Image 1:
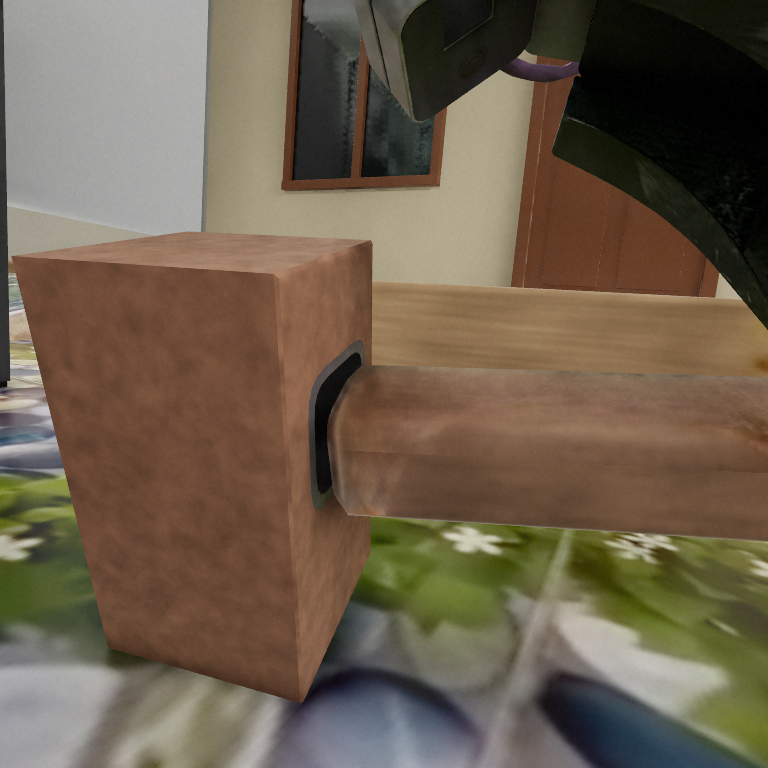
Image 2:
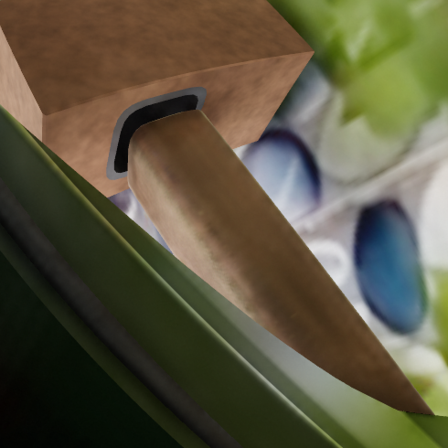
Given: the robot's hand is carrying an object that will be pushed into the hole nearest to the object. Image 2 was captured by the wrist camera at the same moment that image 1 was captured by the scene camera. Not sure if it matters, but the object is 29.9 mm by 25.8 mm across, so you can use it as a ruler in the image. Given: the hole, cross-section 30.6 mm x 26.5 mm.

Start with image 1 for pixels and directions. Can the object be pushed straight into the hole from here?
Not yet. Tilt the object's rear end 6° down in the image and 4° towards the camera, pivoting on its leading end. Twist it 5° clockwise, as seen from its rear end. Shift the object 3.5 mm up in the image and 2.3 mm away from the camera. Then push it straight in.
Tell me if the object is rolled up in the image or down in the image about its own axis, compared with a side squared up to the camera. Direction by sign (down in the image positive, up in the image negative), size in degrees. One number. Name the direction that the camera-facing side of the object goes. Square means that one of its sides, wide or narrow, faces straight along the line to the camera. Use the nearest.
33
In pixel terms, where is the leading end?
[343, 435]
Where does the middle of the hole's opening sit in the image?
[341, 419]
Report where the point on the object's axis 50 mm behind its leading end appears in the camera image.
[578, 444]
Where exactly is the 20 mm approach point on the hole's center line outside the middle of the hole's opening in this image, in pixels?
[427, 431]
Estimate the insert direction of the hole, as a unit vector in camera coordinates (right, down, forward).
[-0.96, -0.11, 0.24]
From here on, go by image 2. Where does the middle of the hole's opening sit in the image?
[154, 134]
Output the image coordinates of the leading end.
[160, 144]
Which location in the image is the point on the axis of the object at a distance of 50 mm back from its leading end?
[247, 267]
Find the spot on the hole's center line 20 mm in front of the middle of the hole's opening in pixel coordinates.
[187, 182]
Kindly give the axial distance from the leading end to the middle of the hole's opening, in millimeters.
1.8 mm
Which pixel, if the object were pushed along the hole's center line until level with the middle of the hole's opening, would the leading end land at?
[157, 140]
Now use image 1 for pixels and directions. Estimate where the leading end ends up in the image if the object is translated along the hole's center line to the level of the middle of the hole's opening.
[336, 434]
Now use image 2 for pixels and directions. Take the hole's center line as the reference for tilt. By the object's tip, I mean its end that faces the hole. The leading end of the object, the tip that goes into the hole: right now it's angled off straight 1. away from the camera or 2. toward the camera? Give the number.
1
